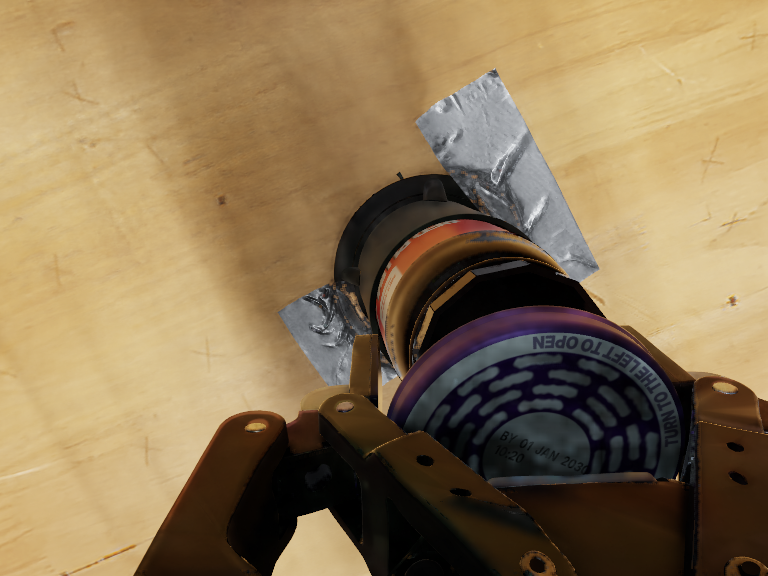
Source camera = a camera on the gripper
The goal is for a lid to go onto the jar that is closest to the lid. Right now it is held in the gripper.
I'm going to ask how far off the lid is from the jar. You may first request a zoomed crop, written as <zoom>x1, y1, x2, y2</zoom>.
<zoom>250, 90, 720, 560</zoom>
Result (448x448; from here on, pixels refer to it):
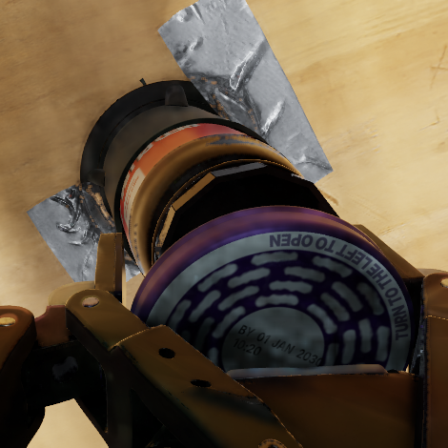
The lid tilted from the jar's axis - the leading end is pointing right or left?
right
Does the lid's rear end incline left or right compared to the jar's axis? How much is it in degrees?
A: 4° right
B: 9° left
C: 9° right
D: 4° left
D
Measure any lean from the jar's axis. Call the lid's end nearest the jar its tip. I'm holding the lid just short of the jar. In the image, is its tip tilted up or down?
Up
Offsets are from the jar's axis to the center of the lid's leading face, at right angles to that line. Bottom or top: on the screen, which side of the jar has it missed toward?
bottom
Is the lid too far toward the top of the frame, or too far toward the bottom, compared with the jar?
Too far toward the bottom
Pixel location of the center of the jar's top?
(253, 261)
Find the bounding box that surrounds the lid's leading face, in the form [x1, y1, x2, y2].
[127, 204, 400, 437]
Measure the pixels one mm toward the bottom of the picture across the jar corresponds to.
3.0
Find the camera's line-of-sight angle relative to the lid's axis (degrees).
39°
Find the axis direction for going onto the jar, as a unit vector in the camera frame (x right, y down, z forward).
[-0.10, -0.23, 0.97]
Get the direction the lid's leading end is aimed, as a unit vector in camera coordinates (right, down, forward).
[-0.03, -0.33, 0.94]
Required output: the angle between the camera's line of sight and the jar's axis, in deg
29°
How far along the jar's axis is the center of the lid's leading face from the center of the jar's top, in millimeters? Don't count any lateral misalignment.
35 mm
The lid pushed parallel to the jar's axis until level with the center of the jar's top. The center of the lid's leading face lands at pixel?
(223, 275)
